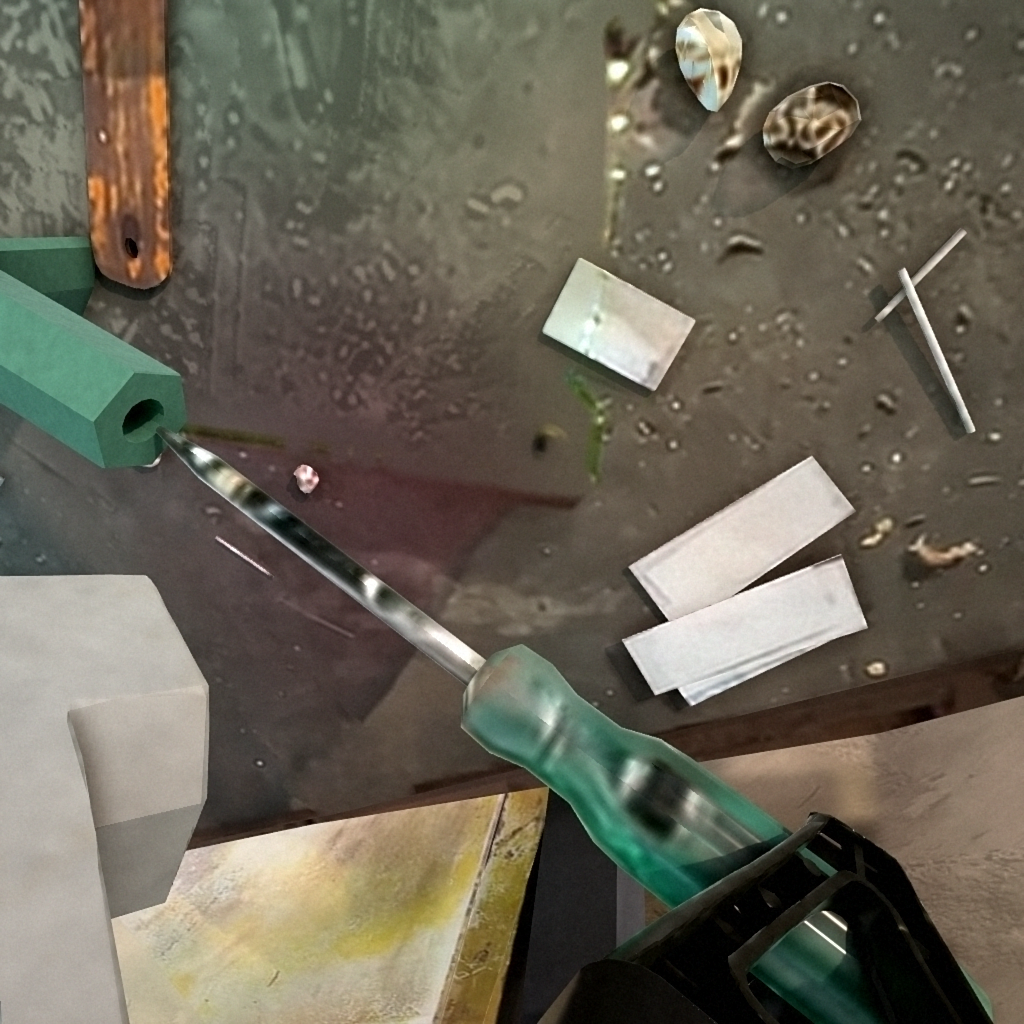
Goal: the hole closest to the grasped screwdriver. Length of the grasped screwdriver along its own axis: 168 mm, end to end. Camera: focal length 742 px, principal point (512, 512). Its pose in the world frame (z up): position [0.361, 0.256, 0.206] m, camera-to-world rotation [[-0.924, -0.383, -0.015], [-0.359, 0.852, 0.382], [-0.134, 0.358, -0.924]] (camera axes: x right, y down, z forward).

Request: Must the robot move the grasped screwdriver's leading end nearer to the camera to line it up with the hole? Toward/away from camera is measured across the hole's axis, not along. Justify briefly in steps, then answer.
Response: Leading end at (159, 429), hole at (143, 421)
Gap along the axis ≈ 1.1 mm
Pushed straight in, it lands at (155, 426)
Its miss has a component of 12.5 px further from the camera
Scale that way ≈ 3.58 px/mm
Offset = 12.5 / 3.58 = 3.5 mm
=> Yes
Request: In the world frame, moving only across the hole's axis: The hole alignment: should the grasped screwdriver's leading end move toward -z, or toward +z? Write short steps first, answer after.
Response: Move toward the bottom of the picture ≈ 0.2 mm, along [0.15, 0.85, 0.51]
Move further from the camera ≈ -3.5 mm, along [-0.23, 0.53, -0.81]
z: 0.2 × 0.51 + -3.5 × -0.81 = 2.9 mm
=> +z
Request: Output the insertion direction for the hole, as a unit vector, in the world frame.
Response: [0.96, -0.01, -0.28]
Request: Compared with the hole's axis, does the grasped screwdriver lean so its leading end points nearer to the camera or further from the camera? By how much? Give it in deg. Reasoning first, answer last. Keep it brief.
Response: Leading end at (159, 429)
50 mm back along its center line: (346, 573)
If it were straight, that would be at (362, 552)
The difference has a component of 1.2 px nearer to the camera
At about 2.11 px/mm, that's 1.2 / 2.11 = 0.6 mm
Its rear end leans asin(0.6 / 50) = 1° that way, so its leading end points further from the camera
=> 1° further
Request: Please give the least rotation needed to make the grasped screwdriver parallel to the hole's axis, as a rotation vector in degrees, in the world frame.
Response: [1, -3, 4]
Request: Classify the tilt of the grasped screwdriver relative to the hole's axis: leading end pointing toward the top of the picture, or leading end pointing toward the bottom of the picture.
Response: Up
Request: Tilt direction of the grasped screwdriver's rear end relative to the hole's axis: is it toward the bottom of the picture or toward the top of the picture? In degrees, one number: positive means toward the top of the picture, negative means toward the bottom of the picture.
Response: -5
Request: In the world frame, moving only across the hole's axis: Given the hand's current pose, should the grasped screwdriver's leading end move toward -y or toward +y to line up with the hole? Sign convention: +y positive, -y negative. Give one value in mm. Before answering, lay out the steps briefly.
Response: Move toward the bottom of the picture ≈ 0.2 mm, along [0.15, 0.85, 0.51]
Move further from the camera ≈ -3.5 mm, along [-0.23, 0.53, -0.81]
y: 0.2 × 0.85 + -3.5 × 0.53 = -1.7 mm
=> -1.7
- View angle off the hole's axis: 50°
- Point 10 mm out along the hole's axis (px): (182, 444)
